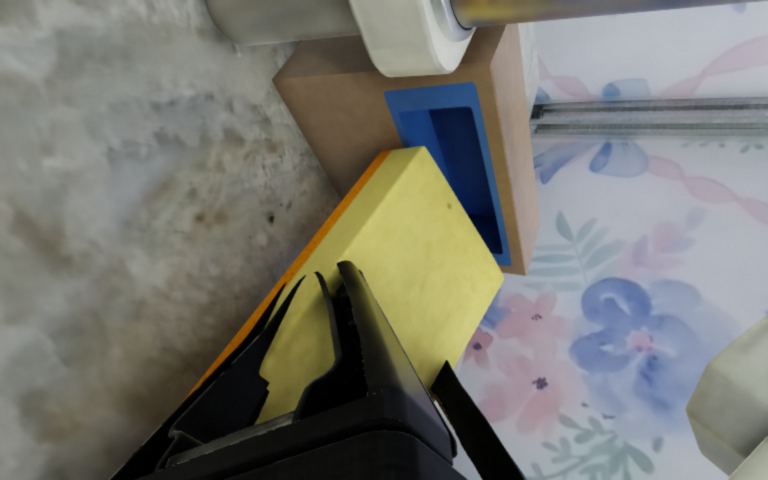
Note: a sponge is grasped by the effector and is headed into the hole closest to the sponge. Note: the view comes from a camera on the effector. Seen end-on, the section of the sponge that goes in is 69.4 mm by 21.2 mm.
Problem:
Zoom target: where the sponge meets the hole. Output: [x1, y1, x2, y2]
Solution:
[280, 60, 600, 380]
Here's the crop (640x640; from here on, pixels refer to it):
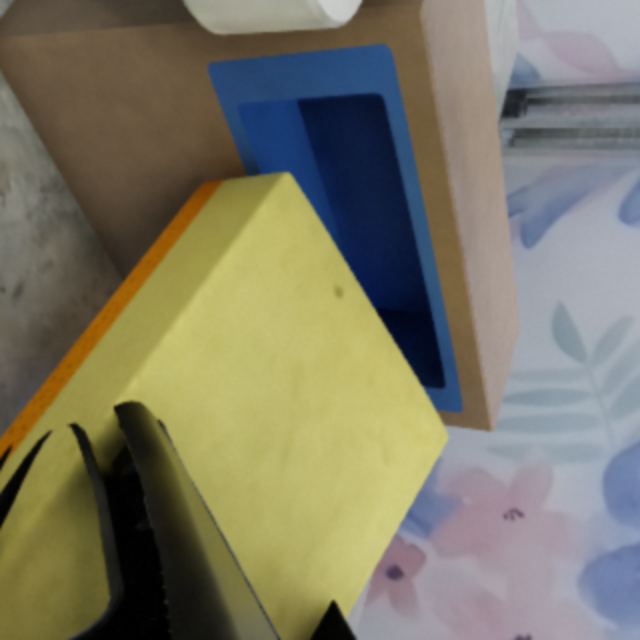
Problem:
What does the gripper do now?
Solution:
Tilt the sponge's tail end 10.9° to the right and 7.2° toward the viewer, pivoting on its leading end. Turn it 14.5° clockwise, as seen from its tail end. Move the sponge 9 mm toward the viewer. Then push it straight in.
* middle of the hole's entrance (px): (354, 262)
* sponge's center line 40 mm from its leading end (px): (220, 491)
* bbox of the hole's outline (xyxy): [233, 93, 448, 389]
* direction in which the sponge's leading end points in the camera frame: [0.54, -0.76, 0.36]
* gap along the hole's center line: 5 mm
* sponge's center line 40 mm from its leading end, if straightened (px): (265, 502)
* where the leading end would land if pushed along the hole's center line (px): (345, 293)
